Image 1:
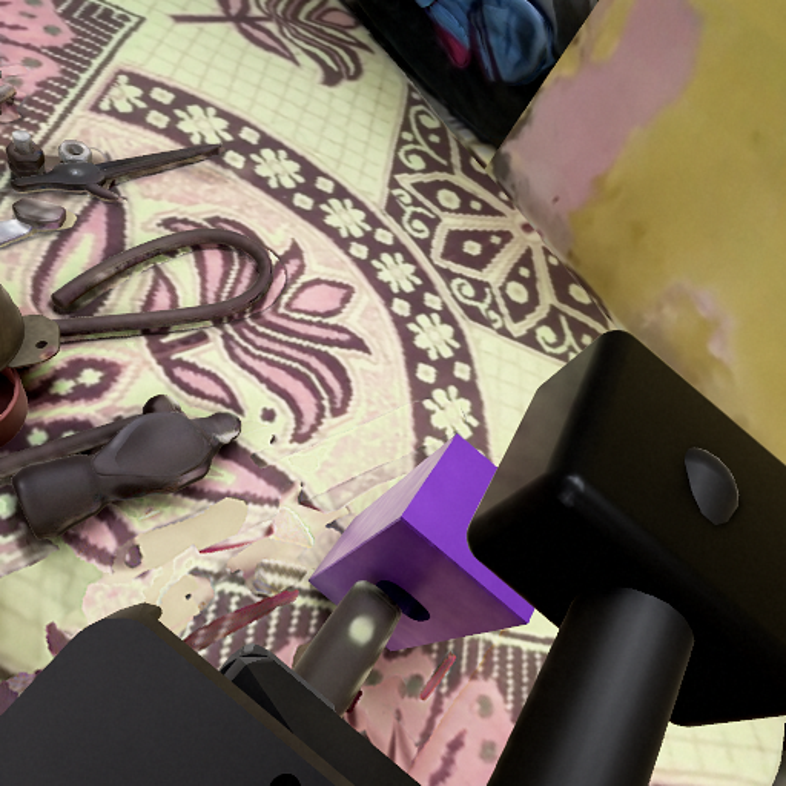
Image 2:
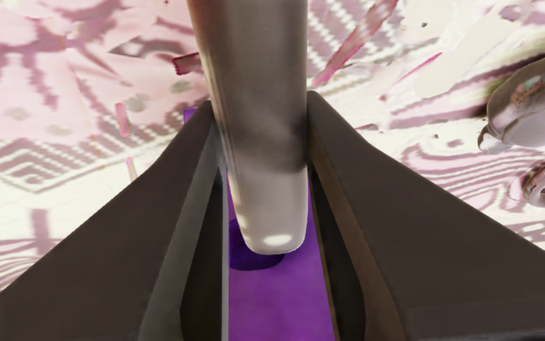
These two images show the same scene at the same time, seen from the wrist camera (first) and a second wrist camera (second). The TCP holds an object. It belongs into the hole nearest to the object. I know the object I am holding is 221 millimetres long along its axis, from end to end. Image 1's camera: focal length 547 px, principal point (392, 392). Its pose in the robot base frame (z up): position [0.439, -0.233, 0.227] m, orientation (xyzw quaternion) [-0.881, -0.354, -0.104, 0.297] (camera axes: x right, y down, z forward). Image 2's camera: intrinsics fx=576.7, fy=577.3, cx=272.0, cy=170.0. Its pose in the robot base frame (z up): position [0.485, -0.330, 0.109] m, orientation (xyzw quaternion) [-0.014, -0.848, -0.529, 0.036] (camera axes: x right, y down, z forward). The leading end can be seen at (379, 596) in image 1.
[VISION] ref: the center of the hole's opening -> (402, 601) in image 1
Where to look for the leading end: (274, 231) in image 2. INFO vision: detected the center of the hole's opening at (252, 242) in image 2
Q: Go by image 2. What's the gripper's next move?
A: Shift the object 7.0 mm to the left and 1.1 mm toward the viewer. Then guide it straight in.
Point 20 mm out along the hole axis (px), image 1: (369, 655)
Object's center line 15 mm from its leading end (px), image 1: (353, 636)
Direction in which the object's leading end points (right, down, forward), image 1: [0.53, -0.62, 0.58]
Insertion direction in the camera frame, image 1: [0.52, -0.61, 0.60]
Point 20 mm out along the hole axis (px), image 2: (247, 218)
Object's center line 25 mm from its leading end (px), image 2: (270, 197)
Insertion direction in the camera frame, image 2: [0.05, 0.44, 0.90]
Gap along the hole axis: 3.2 mm
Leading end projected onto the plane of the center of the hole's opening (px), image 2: (274, 234)
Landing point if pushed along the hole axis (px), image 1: (384, 588)
